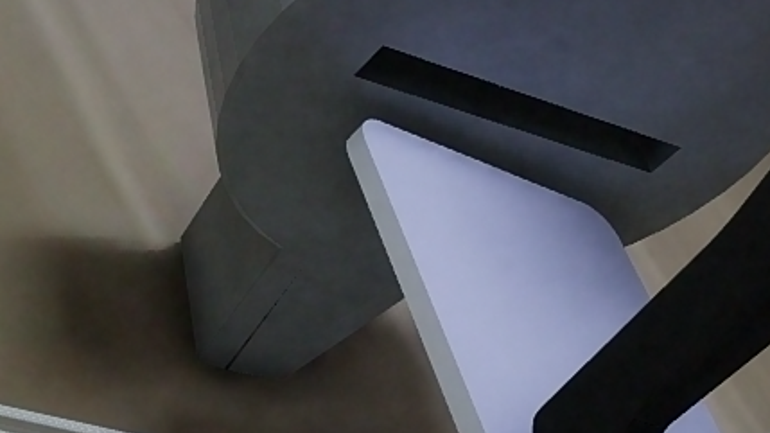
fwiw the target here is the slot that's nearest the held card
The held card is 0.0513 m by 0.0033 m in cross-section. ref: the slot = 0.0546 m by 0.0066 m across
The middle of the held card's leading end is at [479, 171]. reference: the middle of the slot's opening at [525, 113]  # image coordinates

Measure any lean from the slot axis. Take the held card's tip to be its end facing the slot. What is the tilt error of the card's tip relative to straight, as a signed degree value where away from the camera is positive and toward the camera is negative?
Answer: +3°
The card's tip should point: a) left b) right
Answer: b
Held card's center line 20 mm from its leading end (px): [530, 283]
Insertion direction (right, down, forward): [-0.16, -0.74, 0.65]
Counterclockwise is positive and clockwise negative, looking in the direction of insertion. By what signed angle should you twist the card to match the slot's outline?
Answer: +6°
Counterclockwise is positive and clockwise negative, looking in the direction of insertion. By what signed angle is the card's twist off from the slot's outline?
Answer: -6°
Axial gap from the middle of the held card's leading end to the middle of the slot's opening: 4 mm
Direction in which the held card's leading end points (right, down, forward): [-0.26, -0.67, 0.69]
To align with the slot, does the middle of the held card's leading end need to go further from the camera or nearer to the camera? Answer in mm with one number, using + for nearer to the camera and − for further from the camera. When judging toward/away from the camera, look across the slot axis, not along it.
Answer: 5
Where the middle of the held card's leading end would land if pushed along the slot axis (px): [473, 151]
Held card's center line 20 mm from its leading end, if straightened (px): [513, 293]
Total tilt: 8 deg
